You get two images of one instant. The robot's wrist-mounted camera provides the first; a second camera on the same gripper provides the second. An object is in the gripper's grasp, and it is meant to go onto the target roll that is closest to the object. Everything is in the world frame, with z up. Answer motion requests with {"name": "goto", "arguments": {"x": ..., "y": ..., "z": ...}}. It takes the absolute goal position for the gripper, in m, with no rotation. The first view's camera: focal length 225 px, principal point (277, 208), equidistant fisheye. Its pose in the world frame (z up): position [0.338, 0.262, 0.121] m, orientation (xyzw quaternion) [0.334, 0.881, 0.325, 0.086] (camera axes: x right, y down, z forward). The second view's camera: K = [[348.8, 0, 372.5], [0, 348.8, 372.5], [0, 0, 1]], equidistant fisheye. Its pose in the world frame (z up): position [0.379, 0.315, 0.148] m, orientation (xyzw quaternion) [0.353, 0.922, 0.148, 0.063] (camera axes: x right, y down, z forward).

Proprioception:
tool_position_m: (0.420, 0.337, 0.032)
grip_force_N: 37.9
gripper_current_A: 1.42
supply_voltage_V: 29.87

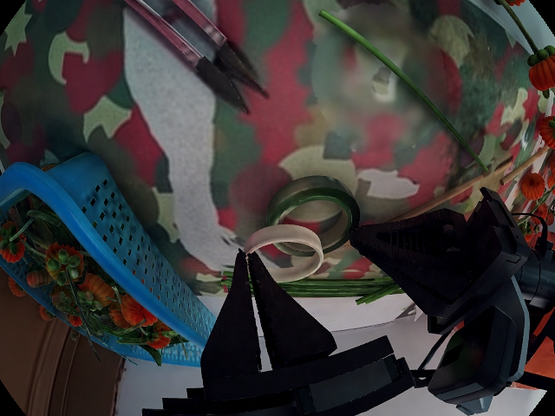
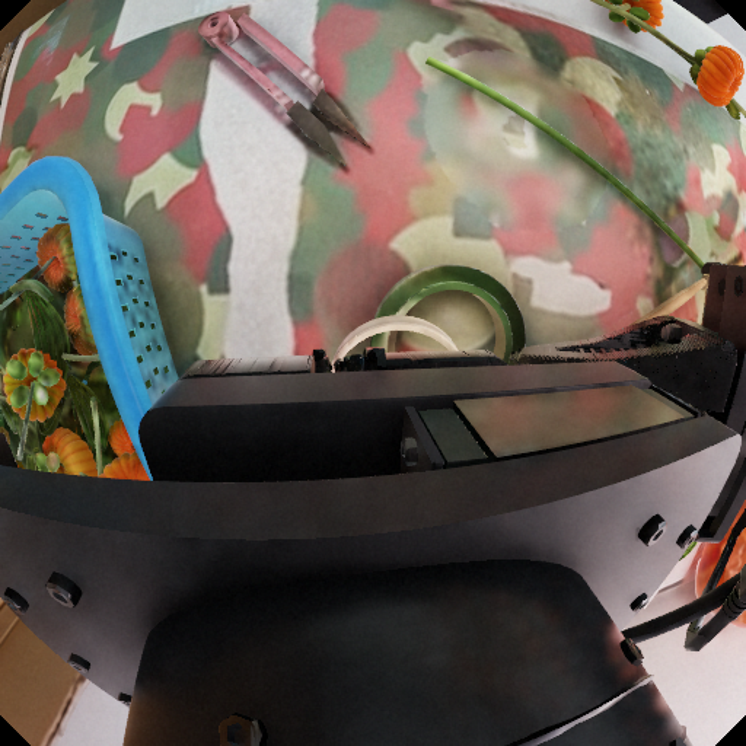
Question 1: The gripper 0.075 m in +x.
{"name": "goto", "arguments": {"x": 0.495, "y": 0.337, "z": 0.032}}
